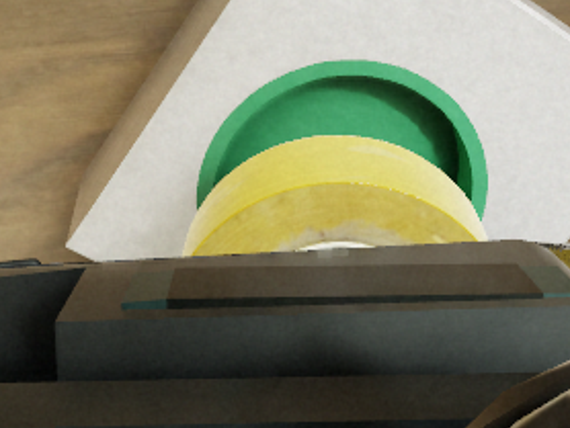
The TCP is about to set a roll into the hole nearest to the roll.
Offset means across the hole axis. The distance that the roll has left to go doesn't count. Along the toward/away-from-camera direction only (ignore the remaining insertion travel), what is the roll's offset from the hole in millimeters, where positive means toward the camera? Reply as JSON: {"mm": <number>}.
{"mm": 4}
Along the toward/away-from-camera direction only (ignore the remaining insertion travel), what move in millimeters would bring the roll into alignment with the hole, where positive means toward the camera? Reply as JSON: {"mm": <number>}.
{"mm": -4}
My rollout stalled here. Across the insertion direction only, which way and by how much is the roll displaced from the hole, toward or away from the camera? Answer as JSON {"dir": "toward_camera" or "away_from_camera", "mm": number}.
{"dir": "toward_camera", "mm": 4}
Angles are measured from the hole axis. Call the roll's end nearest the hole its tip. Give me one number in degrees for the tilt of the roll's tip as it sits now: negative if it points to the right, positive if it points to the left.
-6°
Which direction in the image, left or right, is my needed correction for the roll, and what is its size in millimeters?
Right, 6 mm
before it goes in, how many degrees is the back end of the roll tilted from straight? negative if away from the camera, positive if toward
+3°
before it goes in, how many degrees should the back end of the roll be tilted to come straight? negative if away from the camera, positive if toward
-3°
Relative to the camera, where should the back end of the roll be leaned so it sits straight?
Away from the camera
